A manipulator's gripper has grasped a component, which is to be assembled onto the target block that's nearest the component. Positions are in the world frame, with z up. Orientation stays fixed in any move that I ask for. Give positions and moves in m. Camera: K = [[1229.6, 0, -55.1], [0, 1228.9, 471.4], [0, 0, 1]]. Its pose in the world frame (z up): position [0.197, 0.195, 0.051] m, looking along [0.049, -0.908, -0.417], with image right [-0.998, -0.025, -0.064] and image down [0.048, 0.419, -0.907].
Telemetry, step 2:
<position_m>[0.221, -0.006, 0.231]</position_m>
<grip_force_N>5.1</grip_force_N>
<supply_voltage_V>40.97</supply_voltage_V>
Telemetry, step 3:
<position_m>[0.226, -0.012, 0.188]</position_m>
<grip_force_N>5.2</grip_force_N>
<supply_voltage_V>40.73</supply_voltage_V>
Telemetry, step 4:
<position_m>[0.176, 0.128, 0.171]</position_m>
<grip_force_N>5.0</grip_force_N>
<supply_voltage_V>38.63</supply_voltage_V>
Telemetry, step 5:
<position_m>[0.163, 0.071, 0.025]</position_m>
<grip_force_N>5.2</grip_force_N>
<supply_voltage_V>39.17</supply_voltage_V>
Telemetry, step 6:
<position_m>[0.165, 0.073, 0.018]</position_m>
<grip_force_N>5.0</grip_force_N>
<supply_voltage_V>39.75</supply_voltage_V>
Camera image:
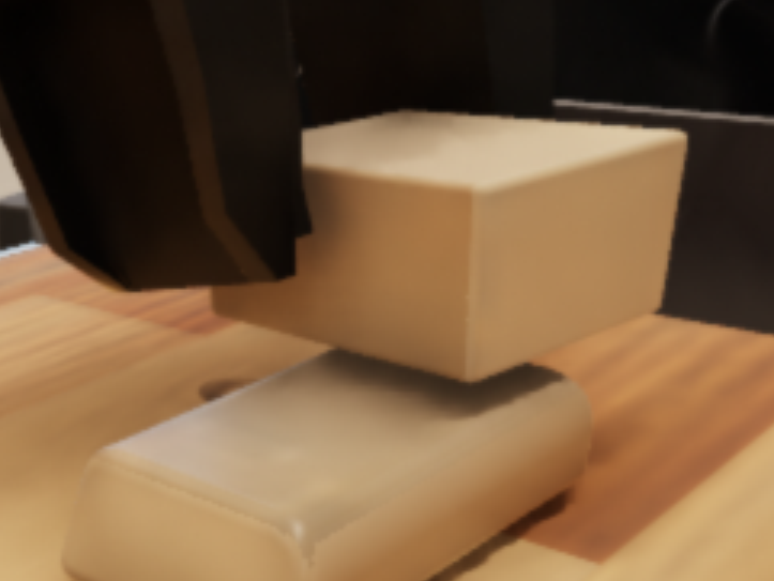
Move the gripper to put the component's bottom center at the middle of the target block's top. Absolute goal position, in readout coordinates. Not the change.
[0.177, 0.090, 0.016]

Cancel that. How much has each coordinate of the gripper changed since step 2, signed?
[-0.056, 0.079, -0.213]
